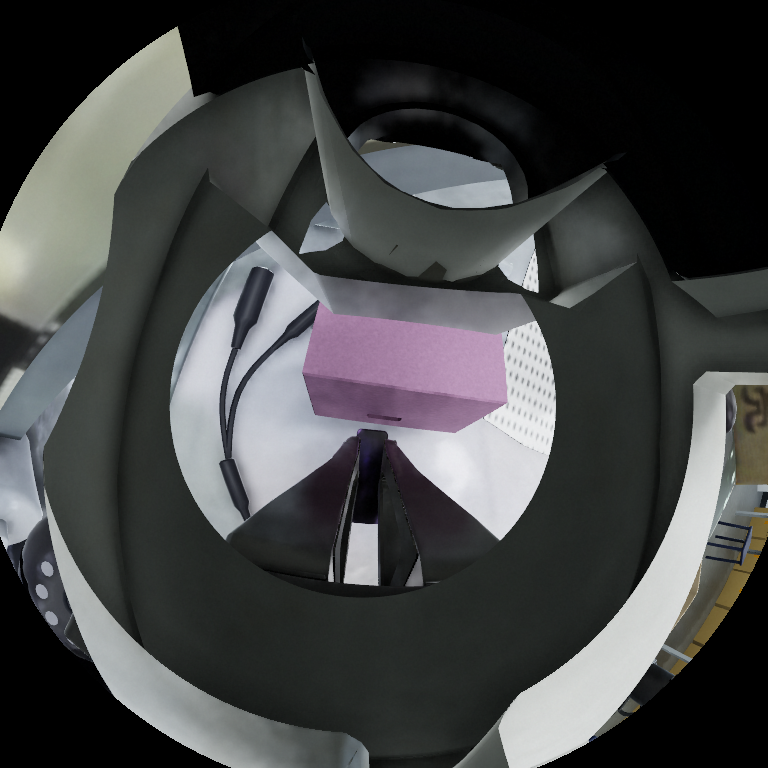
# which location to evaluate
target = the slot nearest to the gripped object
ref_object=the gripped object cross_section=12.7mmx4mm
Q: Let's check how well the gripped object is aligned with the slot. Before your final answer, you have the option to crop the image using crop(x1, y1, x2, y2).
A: crop(290, 390, 470, 570)
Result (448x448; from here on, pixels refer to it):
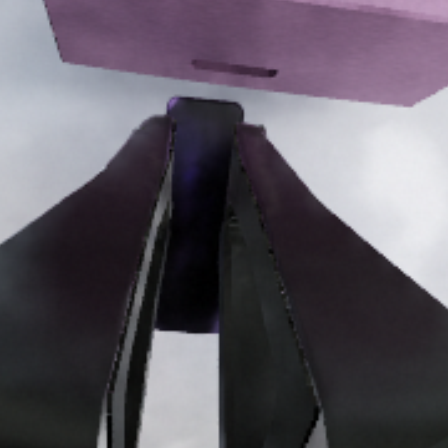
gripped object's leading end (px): (206, 98)
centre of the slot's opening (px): (233, 69)
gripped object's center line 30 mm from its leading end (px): (189, 279)
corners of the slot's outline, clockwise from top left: (192, 58), (279, 70), (272, 78), (189, 67)
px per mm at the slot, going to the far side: 1.6
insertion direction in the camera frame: [0.10, -0.92, 0.38]
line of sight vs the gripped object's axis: 86°
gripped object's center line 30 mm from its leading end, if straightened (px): (186, 283)
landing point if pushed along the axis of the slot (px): (209, 64)
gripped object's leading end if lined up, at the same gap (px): (230, 102)
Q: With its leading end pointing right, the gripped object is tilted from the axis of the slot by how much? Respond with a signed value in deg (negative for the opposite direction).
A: -1
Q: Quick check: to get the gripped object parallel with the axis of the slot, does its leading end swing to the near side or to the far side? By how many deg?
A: far side, 9°
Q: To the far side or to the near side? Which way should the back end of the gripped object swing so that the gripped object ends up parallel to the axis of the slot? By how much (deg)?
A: near side, 9°
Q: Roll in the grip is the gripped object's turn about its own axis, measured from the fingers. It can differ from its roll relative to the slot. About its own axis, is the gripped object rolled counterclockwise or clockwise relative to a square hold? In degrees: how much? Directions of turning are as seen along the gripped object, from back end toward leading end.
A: clockwise, 1°
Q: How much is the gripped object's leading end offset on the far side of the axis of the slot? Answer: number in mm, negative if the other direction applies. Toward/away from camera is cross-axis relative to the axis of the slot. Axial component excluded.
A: -1
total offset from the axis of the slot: 4 mm
